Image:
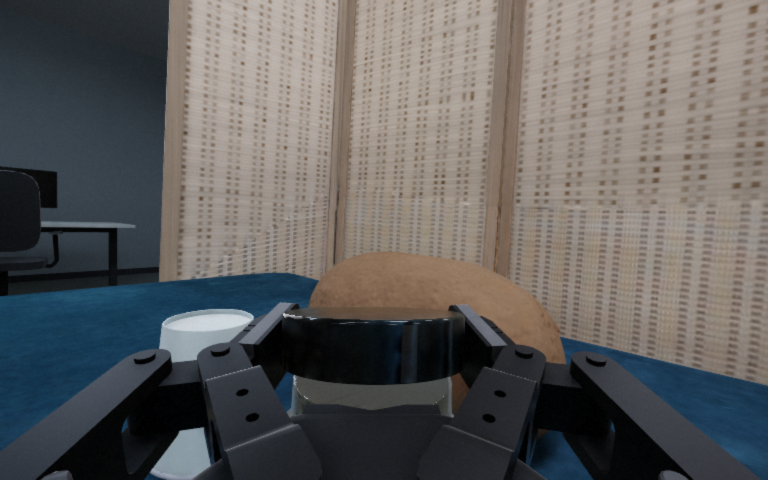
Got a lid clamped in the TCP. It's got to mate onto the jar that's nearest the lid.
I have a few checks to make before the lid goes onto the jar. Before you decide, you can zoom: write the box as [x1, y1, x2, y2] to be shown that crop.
[210, 150, 540, 480]
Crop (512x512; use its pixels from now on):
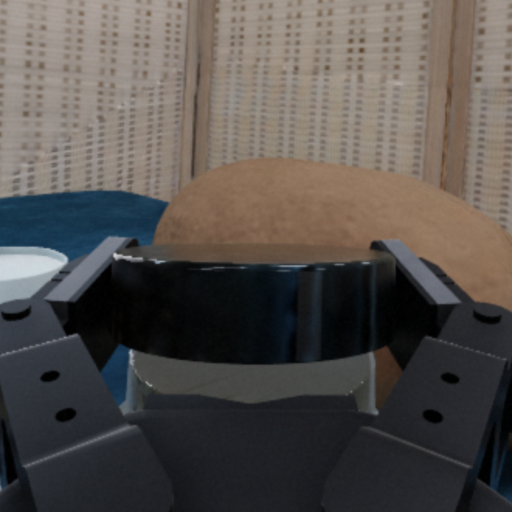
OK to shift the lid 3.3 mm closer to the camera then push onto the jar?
No. That move goes the wrong way. Tilt the lid's top 10 deg closer to the camera, pivoting on its bottom. Shift the lid 3.3 mm farther from the camera. Then guide it straight on.
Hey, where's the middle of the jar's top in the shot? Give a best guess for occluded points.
(253, 346)
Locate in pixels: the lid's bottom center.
(253, 326)
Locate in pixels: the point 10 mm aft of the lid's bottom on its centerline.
(254, 282)
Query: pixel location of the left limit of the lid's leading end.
(113, 325)
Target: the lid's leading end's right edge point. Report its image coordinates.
(392, 328)
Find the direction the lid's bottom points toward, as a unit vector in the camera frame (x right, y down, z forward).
[-0.01, 0.99, -0.12]
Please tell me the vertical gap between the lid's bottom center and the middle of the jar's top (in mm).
6.0
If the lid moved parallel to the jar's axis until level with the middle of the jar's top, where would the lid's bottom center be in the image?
(252, 352)
